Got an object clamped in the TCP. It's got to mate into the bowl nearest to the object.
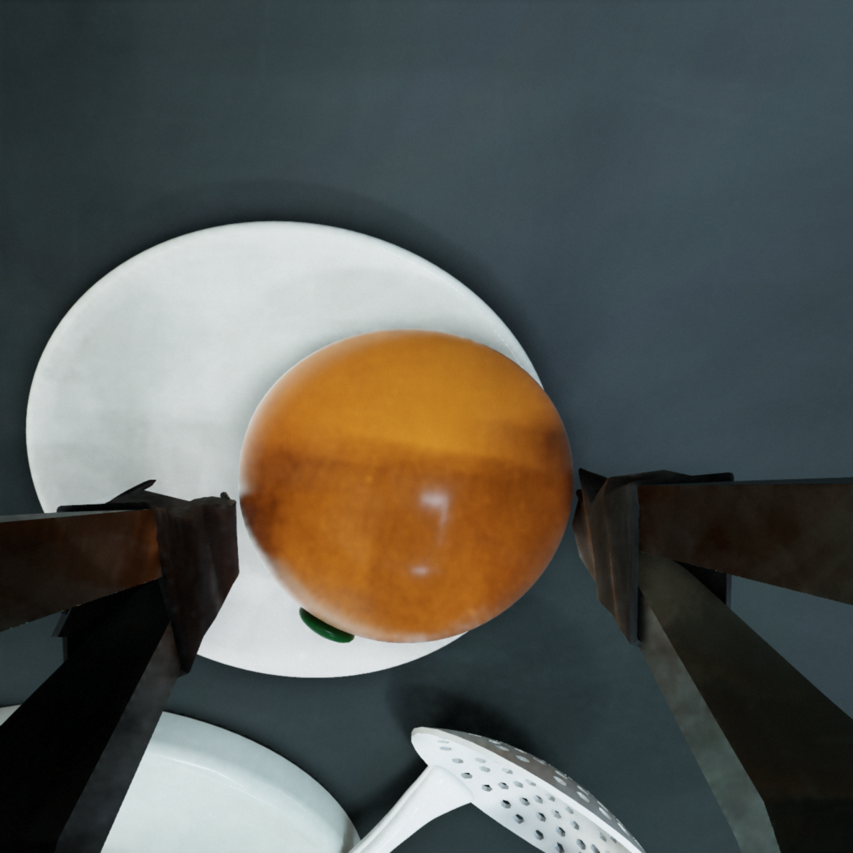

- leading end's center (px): [407, 481]
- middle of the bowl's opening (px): [296, 484]
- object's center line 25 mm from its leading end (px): [408, 573]
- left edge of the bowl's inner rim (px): [49, 450]
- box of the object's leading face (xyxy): [240, 327, 570, 606]
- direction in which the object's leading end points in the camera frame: [-0.03, -0.48, 0.88]
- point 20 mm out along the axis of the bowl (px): [279, 551]

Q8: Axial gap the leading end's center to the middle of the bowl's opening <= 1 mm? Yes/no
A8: no
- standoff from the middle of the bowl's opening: 8.6 mm
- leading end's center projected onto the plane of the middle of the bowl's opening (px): [407, 456]

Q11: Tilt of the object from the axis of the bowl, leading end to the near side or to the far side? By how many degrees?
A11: far side, 1°

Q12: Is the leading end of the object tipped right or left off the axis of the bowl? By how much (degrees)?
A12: left, 1°

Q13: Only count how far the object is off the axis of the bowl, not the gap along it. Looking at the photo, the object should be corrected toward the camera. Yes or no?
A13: No

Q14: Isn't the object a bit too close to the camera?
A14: Yes
